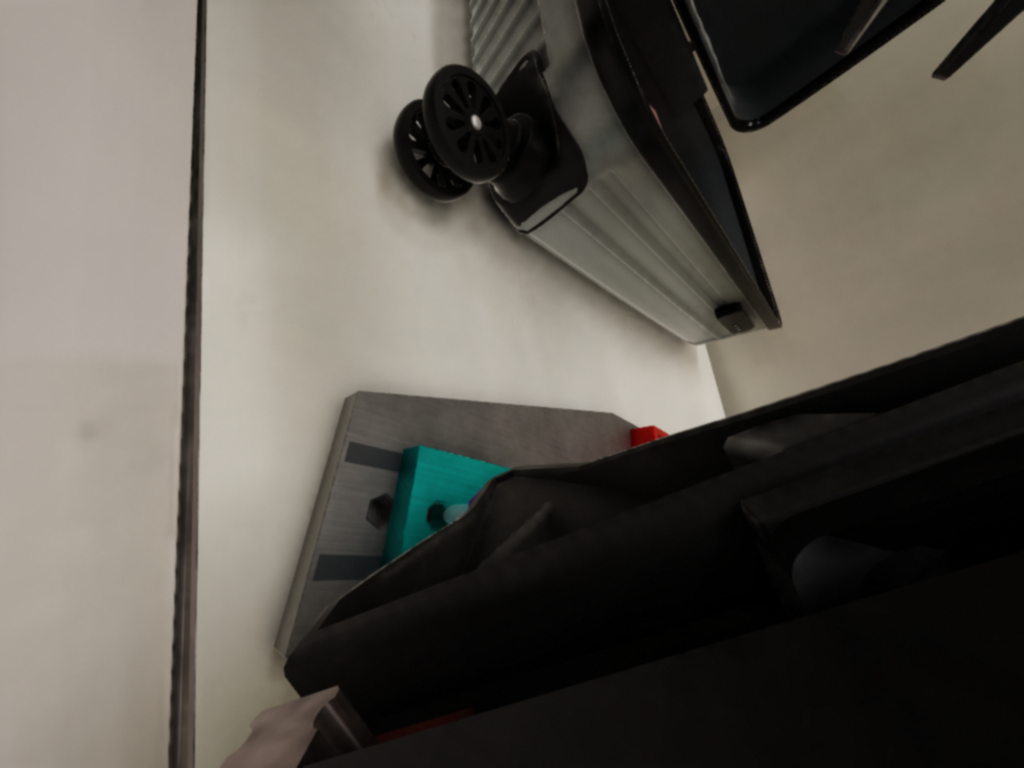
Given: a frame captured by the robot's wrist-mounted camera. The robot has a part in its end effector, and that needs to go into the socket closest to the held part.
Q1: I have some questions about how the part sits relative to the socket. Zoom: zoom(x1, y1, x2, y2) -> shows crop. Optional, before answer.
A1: zoom(380, 460, 480, 560)
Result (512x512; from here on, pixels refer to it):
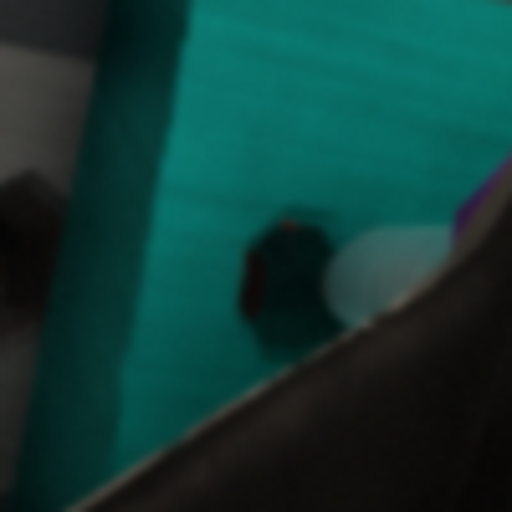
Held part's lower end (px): (349, 282)
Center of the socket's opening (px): (301, 284)
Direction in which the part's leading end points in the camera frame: [-0.70, 0.24, 0.67]
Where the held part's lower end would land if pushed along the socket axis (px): (320, 282)

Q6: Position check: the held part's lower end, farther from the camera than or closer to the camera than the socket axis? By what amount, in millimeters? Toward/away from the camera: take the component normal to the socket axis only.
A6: 1.8 mm farther

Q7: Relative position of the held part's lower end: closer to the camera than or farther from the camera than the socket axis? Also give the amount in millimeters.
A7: 1.8 mm farther
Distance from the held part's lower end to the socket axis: 1.8 mm
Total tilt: 1°
